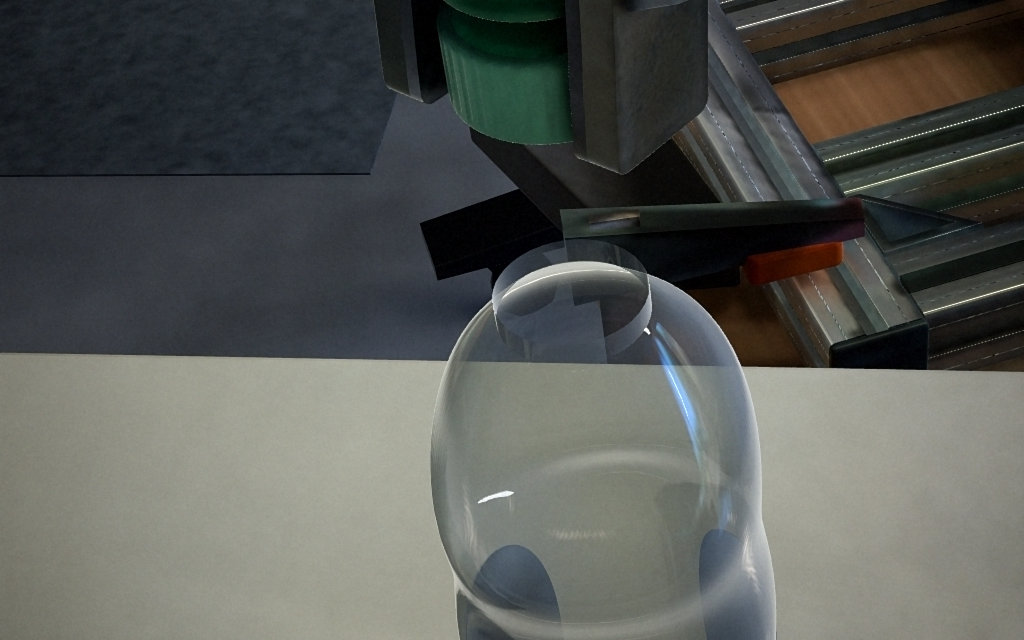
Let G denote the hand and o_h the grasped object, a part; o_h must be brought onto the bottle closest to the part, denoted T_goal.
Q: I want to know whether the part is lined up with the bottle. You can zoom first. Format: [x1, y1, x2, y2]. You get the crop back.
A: [390, 0, 1010, 620]
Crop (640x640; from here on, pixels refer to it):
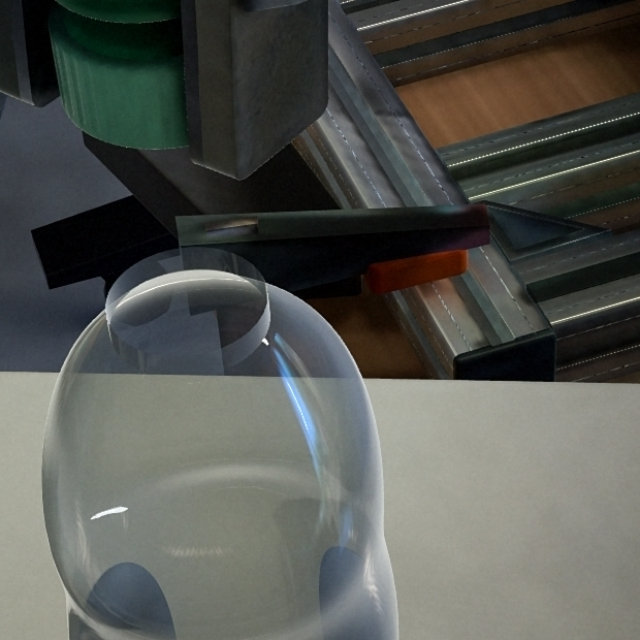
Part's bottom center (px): (171, 80)
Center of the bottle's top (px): (189, 322)
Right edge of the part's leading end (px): (282, 63)
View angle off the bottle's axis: 48 degrees
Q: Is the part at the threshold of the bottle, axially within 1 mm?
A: No
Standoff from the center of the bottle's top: 37.8 mm
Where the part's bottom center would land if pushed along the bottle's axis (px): (200, 292)
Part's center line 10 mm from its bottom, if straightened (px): (162, 17)
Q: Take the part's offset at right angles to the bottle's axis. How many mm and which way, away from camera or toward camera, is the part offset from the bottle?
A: 5.9 mm away from the camera.
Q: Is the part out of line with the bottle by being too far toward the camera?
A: No
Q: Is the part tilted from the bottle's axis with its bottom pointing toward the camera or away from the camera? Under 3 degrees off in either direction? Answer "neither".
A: neither
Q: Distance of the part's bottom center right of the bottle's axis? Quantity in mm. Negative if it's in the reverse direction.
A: 2.2
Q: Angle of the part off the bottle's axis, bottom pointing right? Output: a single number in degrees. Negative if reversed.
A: 0
